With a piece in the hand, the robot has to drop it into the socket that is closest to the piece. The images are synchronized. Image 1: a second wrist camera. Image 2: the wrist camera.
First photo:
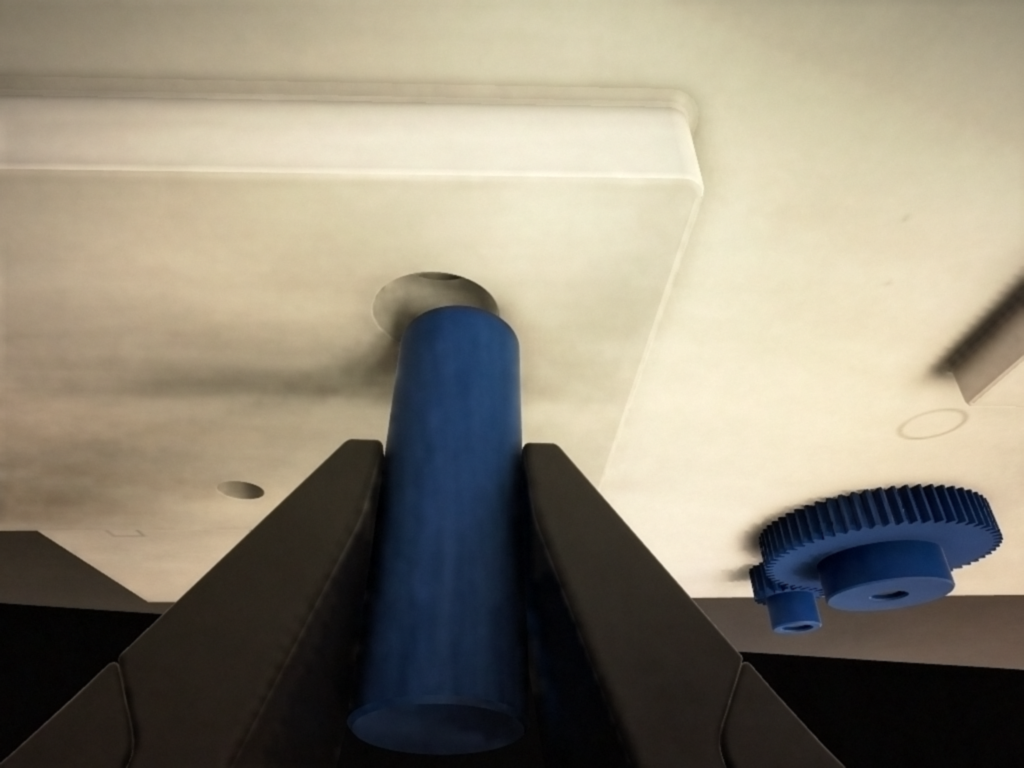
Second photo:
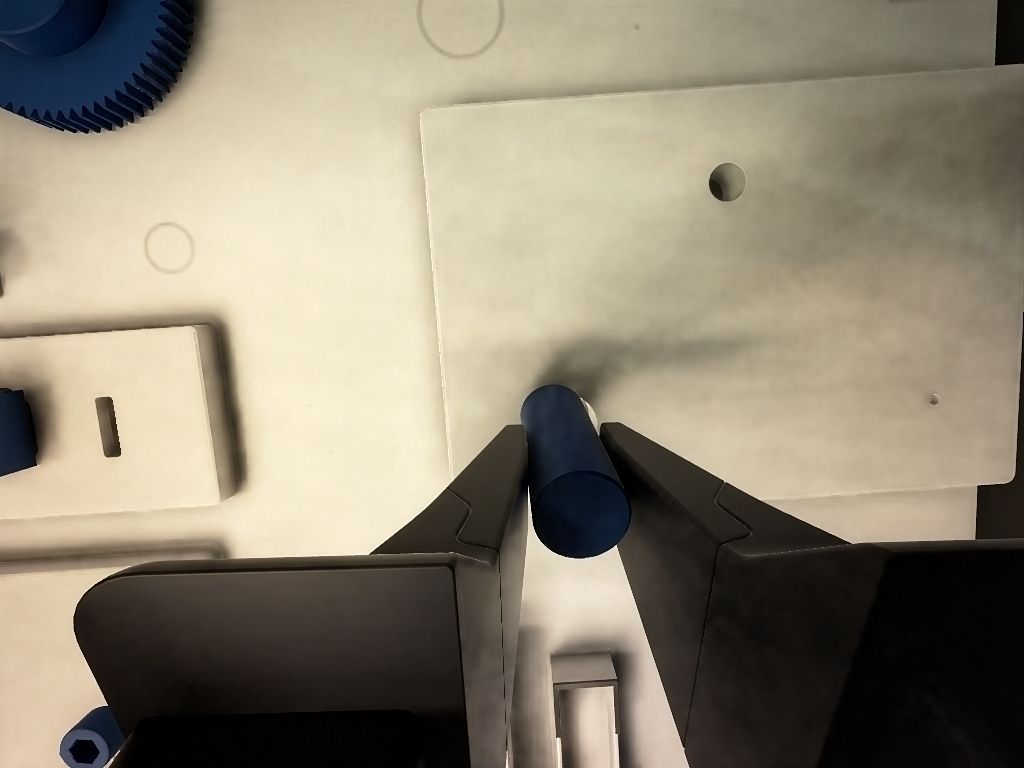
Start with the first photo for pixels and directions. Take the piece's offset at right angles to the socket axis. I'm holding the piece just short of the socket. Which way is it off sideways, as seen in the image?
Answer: Right.
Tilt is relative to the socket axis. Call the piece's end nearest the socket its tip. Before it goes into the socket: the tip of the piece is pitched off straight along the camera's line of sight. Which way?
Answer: Away from the lens
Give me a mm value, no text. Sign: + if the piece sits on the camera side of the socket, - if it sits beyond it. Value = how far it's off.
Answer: -4
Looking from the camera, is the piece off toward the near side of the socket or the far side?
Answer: Far side
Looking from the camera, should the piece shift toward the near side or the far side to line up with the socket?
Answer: Near side
